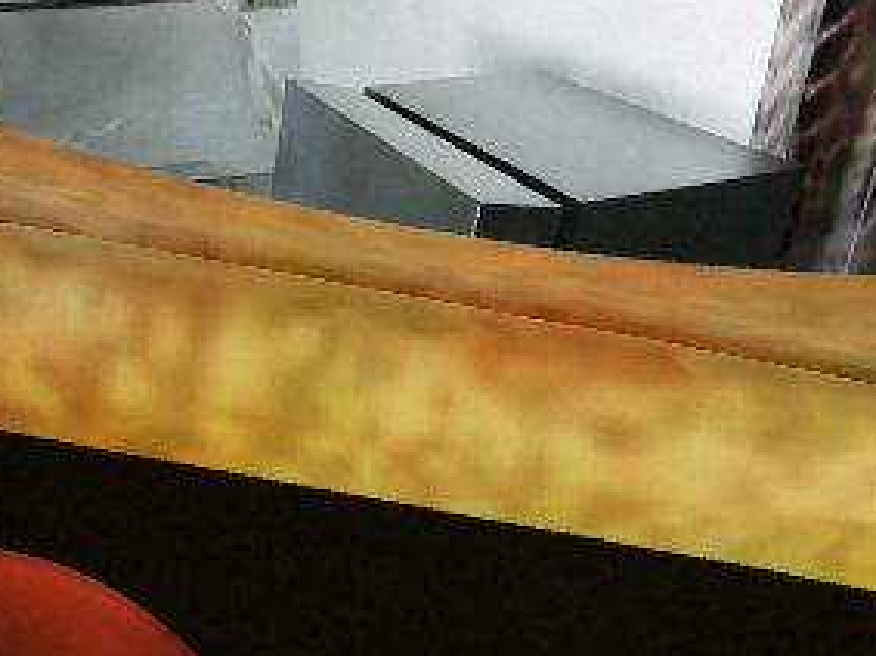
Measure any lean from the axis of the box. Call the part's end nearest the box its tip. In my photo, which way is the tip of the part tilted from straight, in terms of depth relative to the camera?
Away from the camera

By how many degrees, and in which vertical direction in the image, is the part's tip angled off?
9° down

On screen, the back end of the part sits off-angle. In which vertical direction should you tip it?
Down
